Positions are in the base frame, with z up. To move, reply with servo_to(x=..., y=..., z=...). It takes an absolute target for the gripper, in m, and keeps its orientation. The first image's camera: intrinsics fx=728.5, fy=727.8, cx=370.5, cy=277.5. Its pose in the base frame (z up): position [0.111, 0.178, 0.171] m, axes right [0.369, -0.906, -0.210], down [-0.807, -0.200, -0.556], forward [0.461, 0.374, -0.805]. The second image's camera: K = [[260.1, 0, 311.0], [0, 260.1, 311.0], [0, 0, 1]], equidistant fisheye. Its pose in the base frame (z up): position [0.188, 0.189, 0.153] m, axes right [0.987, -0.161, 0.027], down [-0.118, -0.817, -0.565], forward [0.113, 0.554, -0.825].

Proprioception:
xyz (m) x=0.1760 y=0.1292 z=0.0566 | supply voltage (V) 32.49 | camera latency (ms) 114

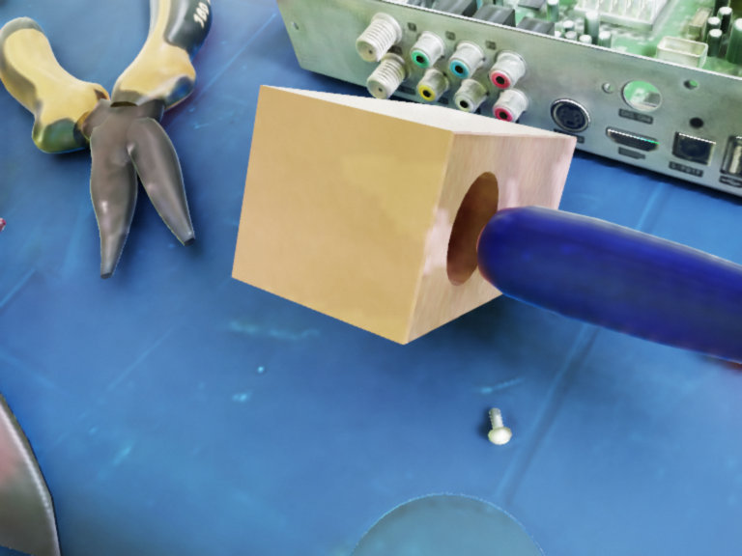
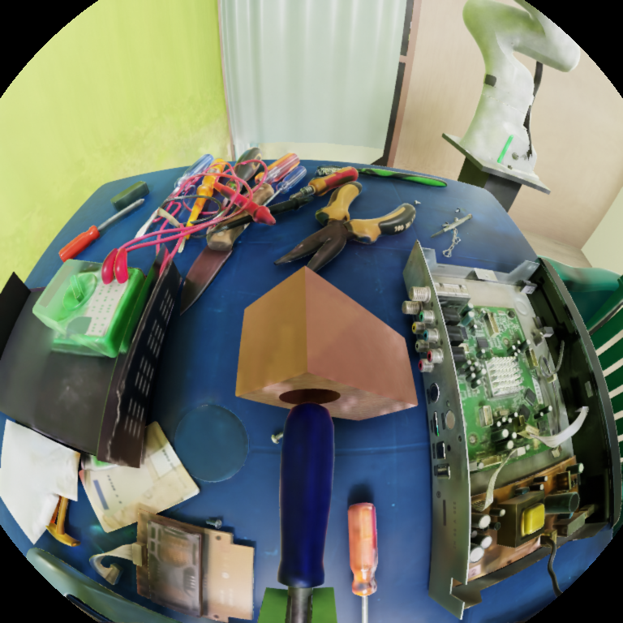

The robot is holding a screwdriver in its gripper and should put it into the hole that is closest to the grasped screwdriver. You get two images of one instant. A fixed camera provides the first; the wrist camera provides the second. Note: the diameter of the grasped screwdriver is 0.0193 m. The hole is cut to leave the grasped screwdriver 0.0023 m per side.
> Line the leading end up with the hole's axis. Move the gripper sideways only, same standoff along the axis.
servo_to(x=0.1758, y=0.1292, z=0.0594)
